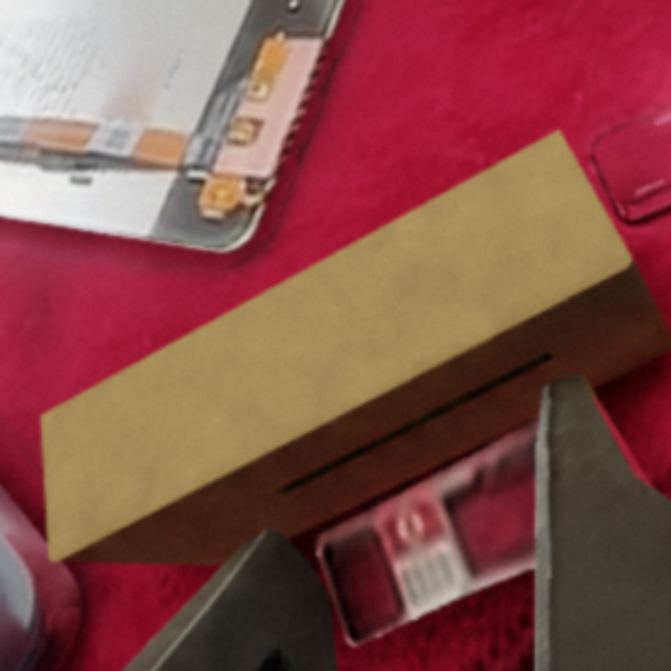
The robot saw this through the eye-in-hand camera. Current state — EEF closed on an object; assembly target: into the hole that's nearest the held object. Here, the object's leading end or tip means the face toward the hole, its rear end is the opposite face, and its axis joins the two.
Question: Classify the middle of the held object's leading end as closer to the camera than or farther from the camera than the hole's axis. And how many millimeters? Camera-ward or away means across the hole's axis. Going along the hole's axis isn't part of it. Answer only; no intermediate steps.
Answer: 0.2 mm farther
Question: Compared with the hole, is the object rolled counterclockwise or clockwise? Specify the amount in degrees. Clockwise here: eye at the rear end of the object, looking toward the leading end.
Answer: 11 deg counterclockwise
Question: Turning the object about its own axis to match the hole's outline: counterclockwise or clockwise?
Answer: clockwise
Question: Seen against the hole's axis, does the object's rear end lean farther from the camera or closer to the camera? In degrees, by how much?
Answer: 10 deg farther
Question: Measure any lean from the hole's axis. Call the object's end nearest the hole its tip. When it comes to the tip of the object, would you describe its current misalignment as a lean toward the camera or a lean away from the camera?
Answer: Toward
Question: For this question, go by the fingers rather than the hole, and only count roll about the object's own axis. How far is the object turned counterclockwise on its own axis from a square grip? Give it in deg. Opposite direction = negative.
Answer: 10
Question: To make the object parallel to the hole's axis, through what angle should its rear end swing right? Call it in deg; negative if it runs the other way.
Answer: -4
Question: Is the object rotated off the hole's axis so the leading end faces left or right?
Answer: left
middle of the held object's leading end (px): [429, 471]
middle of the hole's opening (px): [411, 426]
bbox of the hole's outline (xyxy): [272, 352, 555, 494]
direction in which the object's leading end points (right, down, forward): [-0.40, -0.83, 0.39]
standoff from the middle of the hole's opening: 6.6 mm
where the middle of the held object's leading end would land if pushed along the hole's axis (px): [414, 425]
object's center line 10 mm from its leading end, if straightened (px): [455, 548]
